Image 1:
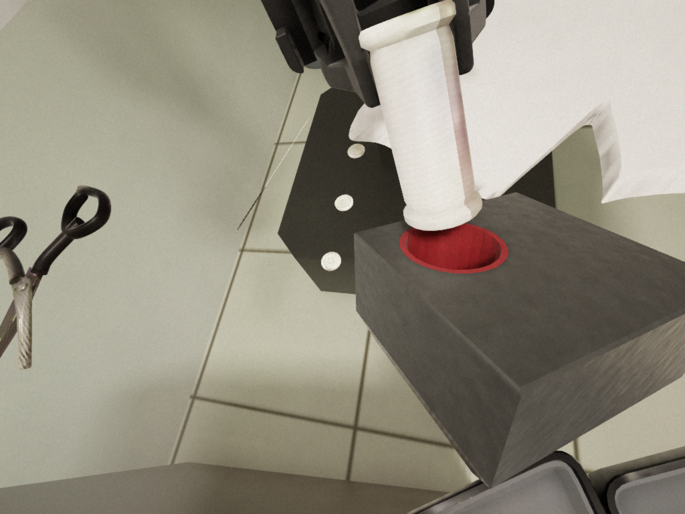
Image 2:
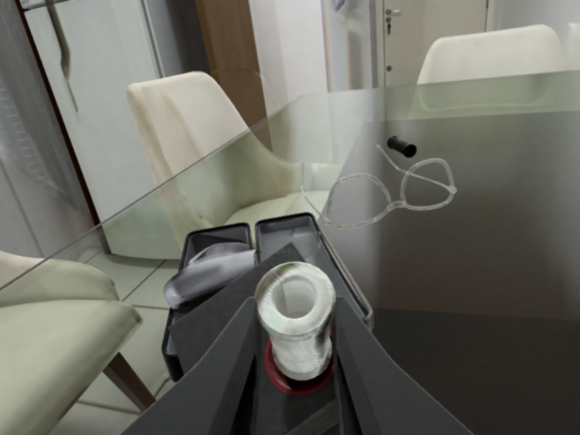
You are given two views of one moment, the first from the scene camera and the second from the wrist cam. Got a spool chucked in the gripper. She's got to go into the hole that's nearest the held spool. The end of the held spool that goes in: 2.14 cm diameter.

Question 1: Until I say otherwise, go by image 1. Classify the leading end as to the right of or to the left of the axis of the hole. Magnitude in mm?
Left, 3.7 mm

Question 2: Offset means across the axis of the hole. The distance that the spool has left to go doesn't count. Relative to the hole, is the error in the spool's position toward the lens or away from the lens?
Away from the lens

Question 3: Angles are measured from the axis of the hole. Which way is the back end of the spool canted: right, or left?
It's canted left.

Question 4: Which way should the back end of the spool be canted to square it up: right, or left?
It should be canted right.

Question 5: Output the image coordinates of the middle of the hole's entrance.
(452, 244)

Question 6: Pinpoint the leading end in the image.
(442, 213)

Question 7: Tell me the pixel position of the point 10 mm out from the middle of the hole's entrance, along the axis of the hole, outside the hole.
(456, 213)

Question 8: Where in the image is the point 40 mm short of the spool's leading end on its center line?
(414, 61)

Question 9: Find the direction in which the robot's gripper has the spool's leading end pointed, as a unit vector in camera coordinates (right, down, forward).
[0.29, 0.84, 0.47]

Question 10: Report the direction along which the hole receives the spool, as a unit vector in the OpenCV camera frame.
[0.04, 0.85, 0.52]

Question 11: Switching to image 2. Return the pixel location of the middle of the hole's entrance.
(300, 353)

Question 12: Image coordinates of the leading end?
(302, 349)

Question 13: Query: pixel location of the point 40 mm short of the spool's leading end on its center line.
(294, 311)

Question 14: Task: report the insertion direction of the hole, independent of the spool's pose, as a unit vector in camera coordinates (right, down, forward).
[0.33, 0.54, 0.78]

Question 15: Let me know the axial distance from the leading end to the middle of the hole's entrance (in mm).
9.2 mm

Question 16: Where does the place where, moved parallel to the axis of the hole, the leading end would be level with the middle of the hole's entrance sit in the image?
(309, 356)

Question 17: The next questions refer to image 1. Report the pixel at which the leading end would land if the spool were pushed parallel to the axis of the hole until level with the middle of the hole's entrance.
(439, 241)
